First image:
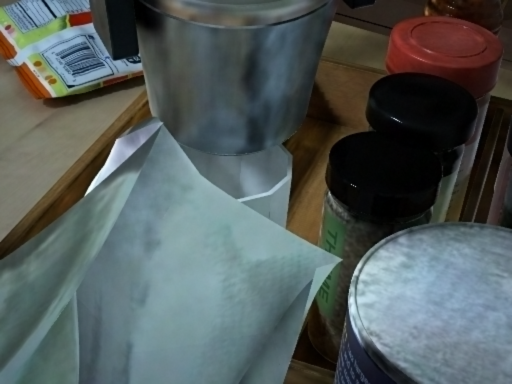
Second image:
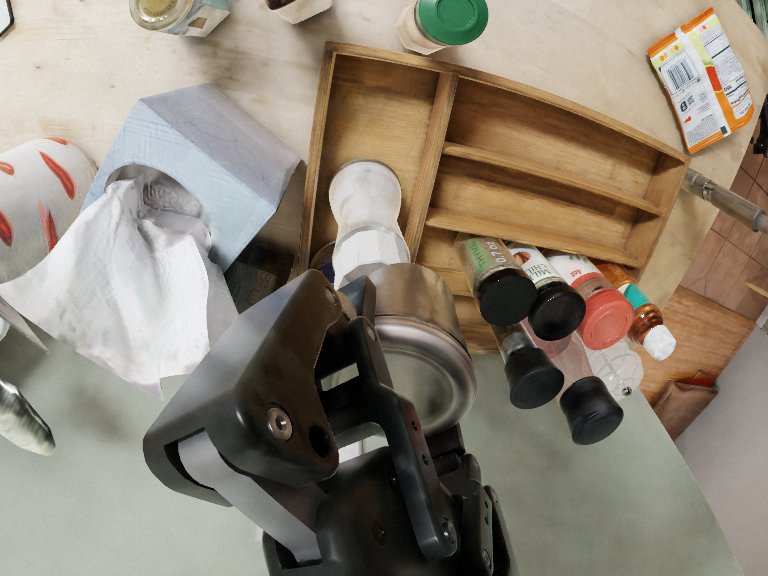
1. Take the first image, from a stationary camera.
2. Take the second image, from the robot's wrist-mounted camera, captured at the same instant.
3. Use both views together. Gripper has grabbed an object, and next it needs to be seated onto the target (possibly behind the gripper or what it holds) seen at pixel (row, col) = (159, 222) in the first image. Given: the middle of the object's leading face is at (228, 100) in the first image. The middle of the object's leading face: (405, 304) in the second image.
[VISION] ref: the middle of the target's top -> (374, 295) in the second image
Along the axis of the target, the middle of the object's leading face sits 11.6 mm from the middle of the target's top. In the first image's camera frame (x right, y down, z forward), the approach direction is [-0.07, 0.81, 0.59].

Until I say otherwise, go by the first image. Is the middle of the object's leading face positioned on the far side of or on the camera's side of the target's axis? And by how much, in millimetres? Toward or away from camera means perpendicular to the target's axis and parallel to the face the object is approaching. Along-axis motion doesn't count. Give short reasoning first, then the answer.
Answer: The first image: leading end at (228, 100), target at (222, 159)
The second image: leading end at (405, 304), target at (374, 295)
Let g be the gap along the axis, d the offset away from the first image's camera, and s the offset to the right in the first image
s ≈ 0.6 mm
In the first image it looks 18.1 mm out along the axis: 0.83 g + 0.56 d = 18.1
In the second image it looks 15.1 mm across the axis (right is positive): 1.0 d + 0.08 s = 15.1
Solving: g = 11.7 mm, d = 15.1 mm
Answer: far side, 15.1 mm

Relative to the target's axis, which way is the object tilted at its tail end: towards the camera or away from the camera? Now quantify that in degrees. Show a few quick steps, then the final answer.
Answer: Leading end at (228, 100)
30 mm back along its center line: (231, 21)
If it were straight, that would be at (234, 11)
The difference has a component of 9.1 px towards the camera
At about 1.55 px/mm, that's 9.1 / 1.55 = 5.9 mm
Its tail end leans asin(5.9 / 30) = 11° that way, so its leading end points away from the camera
Answer: towards, 11 degrees

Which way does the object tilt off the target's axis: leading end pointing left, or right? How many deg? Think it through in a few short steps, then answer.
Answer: Leading end at (228, 100)
30 mm back along its center line: (231, 21)
If it were straight, that would be at (234, 11)
The difference has a component of 3.0 px left
At about 3.51 px/mm, that's 3.0 / 3.51 = 0.9 mm
Its tail end leans asin(0.9 / 30) = 2° that way, so its leading end points right
Answer: right, 2 degrees

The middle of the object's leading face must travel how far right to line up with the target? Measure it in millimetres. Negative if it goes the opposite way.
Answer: -0.6

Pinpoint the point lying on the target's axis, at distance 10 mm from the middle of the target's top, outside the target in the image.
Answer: (224, 131)

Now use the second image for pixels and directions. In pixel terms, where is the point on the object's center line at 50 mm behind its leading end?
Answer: (395, 375)

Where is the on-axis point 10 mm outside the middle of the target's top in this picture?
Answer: (375, 306)

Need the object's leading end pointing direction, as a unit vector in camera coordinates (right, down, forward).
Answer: [0.12, -0.53, 0.84]

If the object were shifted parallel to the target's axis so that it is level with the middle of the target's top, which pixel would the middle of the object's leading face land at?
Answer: (403, 291)

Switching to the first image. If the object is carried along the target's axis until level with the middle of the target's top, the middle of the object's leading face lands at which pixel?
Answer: (226, 132)

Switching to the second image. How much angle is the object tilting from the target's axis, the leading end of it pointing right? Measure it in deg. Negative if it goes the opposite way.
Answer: +11

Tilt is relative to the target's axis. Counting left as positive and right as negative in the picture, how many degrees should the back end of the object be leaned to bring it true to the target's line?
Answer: -11°
